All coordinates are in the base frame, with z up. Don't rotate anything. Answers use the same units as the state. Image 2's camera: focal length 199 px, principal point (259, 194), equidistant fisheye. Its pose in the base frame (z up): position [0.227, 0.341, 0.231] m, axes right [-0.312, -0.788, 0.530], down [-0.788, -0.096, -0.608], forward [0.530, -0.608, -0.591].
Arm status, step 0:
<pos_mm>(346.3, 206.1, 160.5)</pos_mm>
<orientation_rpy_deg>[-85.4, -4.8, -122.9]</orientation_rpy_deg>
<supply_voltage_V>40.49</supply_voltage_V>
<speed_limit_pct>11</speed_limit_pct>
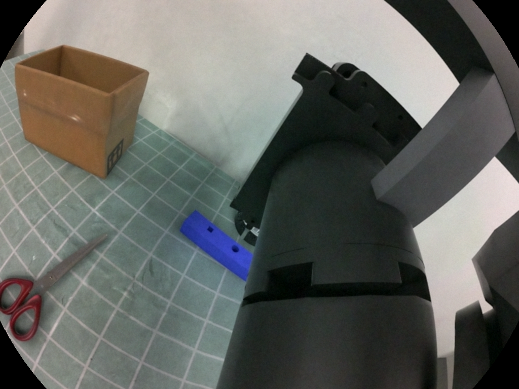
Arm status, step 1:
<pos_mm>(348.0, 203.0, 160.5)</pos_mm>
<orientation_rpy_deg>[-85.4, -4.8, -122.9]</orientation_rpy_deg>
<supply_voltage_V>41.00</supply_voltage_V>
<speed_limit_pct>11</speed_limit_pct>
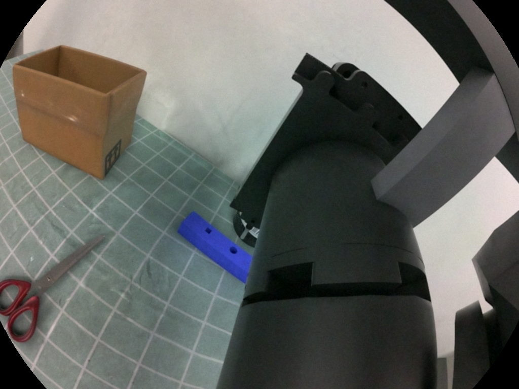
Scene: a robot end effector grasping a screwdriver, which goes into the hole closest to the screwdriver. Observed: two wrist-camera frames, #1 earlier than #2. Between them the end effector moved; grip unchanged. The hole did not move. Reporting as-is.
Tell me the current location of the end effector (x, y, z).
(348.0, 203.0, 160.5)
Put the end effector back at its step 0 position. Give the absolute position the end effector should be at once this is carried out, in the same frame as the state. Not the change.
(346.3, 206.1, 160.5)
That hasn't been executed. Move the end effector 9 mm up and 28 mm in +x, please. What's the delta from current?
(28.0, 0.0, 9.0)
